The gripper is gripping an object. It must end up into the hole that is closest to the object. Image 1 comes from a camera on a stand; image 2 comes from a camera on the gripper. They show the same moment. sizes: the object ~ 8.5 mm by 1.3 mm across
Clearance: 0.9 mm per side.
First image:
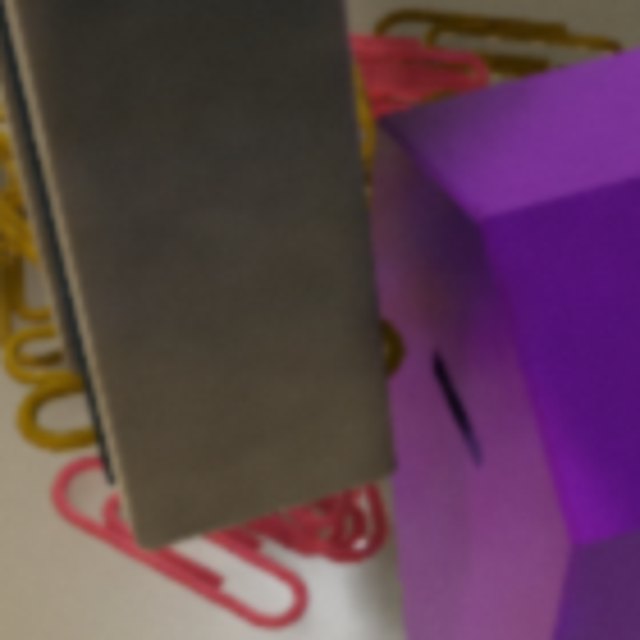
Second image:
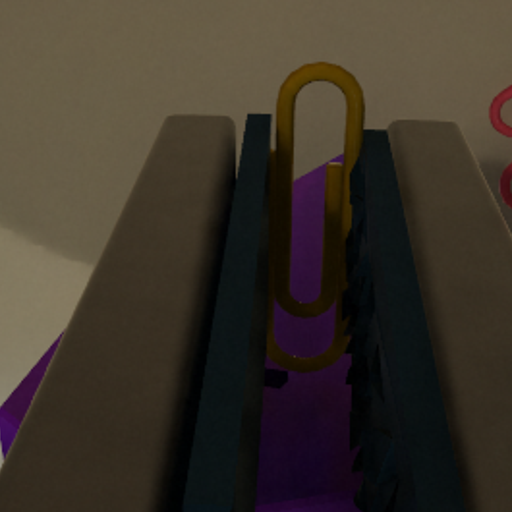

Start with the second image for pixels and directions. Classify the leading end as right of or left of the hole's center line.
right
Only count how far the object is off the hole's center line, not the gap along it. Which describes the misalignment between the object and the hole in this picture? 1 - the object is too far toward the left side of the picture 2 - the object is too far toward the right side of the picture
2
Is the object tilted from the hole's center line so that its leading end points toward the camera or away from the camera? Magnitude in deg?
away, 1 degree
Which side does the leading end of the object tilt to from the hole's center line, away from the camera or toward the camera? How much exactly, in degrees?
away, 1 degree
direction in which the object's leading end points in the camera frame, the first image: [0.95, -0.24, 0.18]
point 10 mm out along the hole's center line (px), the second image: (235, 280)
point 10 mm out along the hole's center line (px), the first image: (328, 444)
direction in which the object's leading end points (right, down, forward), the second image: [-0.01, 0.85, 0.52]
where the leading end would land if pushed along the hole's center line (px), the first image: (426, 330)
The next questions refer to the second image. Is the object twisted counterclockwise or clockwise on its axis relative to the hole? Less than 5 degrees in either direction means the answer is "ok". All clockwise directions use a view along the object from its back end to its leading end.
counterclockwise
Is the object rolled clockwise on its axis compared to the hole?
no
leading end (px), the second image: (302, 372)
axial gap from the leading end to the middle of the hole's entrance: 1.9 mm
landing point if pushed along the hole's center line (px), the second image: (302, 389)
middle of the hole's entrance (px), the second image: (236, 372)
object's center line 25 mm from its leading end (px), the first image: (78, 418)
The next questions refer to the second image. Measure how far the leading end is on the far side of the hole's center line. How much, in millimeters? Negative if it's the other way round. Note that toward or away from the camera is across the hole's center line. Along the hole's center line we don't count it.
-2.8
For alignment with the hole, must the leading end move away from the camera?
yes
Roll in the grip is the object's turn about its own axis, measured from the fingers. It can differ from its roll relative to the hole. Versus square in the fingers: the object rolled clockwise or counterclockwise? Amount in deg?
clockwise, 2 degrees
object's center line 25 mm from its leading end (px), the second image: (311, 116)
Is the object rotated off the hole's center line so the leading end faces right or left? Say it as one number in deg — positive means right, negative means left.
-1
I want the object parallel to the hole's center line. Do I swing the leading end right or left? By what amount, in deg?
right, 1 degree
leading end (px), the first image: (402, 337)
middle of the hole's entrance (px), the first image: (457, 409)
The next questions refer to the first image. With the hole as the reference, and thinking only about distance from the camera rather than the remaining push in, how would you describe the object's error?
Further from the camera than the target
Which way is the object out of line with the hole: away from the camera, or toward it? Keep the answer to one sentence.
It is out of line away from the camera.
